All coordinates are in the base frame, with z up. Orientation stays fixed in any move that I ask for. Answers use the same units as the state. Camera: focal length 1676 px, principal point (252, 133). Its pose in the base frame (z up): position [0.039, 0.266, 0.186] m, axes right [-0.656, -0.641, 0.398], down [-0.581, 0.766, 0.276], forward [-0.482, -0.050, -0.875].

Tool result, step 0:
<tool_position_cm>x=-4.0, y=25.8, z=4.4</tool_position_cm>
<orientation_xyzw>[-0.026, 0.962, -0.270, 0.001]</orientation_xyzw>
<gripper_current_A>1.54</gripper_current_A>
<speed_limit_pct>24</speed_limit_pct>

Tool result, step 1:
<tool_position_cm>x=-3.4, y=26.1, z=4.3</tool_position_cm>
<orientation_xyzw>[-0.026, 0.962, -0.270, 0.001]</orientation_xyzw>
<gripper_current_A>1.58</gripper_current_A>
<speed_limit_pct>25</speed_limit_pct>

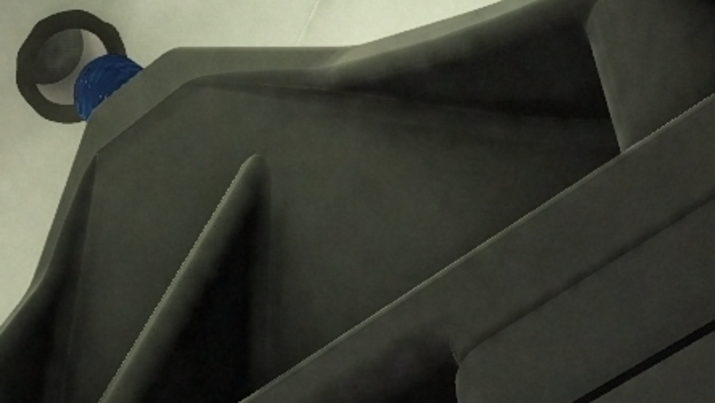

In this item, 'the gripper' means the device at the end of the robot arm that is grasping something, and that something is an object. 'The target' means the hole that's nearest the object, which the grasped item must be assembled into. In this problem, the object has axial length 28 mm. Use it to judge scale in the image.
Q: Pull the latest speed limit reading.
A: 25%
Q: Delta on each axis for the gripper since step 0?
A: x=0.6, y=0.3, z=-0.1
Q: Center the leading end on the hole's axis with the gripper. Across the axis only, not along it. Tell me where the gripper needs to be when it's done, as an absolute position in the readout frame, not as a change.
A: x=-3.1, y=26.2, z=4.3
